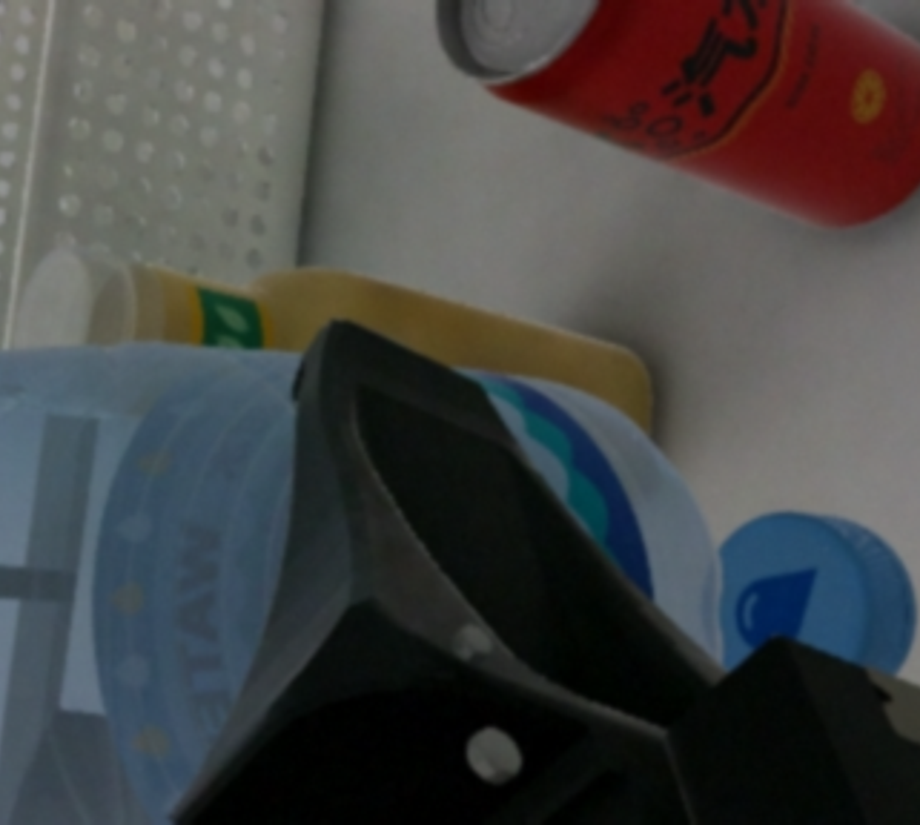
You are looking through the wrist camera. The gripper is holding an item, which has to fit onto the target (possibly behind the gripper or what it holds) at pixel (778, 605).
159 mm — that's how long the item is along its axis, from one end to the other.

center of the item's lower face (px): (558, 597)
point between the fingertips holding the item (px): (249, 585)
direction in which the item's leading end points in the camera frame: [0.77, 0.04, 0.64]
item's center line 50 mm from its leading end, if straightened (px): (294, 567)
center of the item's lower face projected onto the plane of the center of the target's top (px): (726, 616)
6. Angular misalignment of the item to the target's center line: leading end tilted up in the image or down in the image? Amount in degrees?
up, 7°
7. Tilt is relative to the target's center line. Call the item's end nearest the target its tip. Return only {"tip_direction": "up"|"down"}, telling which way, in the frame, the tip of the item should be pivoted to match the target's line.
{"tip_direction": "down"}
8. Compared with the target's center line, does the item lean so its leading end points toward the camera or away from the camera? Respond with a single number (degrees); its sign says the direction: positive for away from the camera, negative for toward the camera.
4
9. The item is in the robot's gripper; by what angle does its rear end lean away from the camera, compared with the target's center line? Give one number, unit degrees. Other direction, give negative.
-4
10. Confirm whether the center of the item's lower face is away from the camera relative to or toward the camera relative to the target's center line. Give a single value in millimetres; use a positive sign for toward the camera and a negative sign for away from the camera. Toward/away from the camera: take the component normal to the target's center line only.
-9
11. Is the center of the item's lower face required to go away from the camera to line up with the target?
no
